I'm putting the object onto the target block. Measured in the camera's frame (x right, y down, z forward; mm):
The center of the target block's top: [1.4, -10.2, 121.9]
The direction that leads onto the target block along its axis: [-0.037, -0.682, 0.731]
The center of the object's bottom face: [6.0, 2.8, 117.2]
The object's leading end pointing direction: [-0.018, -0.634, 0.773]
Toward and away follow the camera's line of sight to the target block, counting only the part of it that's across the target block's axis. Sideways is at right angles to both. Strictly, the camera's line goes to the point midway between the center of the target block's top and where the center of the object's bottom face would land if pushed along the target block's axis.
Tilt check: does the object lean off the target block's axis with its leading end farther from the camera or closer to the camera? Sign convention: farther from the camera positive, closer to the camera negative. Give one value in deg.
4
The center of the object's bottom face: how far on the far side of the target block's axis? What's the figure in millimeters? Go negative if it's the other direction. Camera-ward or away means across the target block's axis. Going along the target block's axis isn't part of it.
6.6
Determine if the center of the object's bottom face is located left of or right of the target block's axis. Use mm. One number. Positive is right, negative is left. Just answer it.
3.6
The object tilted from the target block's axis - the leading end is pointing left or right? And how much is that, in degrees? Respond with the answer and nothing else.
1° right
